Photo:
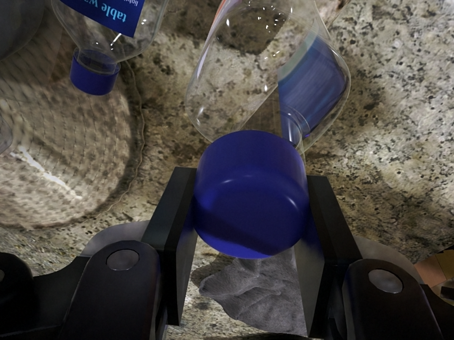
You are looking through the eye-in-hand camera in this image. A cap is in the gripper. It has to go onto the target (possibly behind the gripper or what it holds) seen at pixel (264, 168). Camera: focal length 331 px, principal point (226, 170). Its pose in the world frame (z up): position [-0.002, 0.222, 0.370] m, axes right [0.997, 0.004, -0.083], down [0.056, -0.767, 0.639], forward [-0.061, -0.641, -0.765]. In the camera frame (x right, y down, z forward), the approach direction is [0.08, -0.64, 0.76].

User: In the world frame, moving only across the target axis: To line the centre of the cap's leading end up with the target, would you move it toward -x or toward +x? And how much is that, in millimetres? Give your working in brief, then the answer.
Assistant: Move to the right ≈ 4.3 mm, along [1.00, 0.05, 0.00]
Move further from the camera ≈ 3.2 mm, along [0.05, -1.00, 0.00]
x: 4.3 × 1.0 + 3.2 × 0.05 = 4.5 mm
=> +x, 4.5 mm
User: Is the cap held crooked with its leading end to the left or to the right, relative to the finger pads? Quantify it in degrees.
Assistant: Right, 1°
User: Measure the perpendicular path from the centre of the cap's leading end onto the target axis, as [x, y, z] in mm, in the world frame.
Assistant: [4.4, -3.0, 0.0]
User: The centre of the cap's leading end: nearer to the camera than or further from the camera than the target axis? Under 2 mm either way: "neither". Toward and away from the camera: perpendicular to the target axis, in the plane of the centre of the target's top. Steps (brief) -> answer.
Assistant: Leading end at (250, 176), target at (264, 168)
Gap along the axis ≈ 7.8 mm
Pushed straight on, it lands at (251, 159)
Its miss has a component of 8.0 px nearer to the camera
Scale that way ≈ 2.49 px/mm
Offset = 8.0 / 2.49 = 3.2 mm
=> Nearer
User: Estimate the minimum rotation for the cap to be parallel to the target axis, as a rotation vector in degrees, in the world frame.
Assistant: [4, 0, 0]
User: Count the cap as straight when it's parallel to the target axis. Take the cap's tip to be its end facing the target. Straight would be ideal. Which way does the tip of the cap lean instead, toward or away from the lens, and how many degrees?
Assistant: Away from the lens, 4°
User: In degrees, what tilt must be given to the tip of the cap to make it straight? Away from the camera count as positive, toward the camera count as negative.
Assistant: -4°
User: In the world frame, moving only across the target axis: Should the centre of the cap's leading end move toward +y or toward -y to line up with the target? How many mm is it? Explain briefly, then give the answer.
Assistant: Move to the right ≈ 4.3 mm, along [1.00, 0.05, 0.00]
Move further from the camera ≈ 3.2 mm, along [0.05, -1.00, 0.00]
y: 4.3 × 0.05 + 3.2 × -1.0 = -3.0 mm
=> -y, 3.0 mm
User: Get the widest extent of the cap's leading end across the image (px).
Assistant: 107 px
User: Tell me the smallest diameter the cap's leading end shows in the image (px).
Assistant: 85 px
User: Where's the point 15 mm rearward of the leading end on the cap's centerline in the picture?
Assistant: (249, 211)
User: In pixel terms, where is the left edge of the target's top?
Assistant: (224, 167)
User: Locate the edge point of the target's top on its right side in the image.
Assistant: (306, 168)
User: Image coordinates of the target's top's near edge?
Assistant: (265, 134)
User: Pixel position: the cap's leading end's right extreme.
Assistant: (304, 177)
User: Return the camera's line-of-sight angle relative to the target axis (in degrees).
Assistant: 39°
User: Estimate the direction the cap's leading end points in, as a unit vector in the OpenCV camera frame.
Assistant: [0.08, -0.59, 0.81]
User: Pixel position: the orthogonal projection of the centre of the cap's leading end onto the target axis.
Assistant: (264, 184)
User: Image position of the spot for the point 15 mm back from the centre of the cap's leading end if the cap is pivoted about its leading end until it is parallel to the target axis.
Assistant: (248, 214)
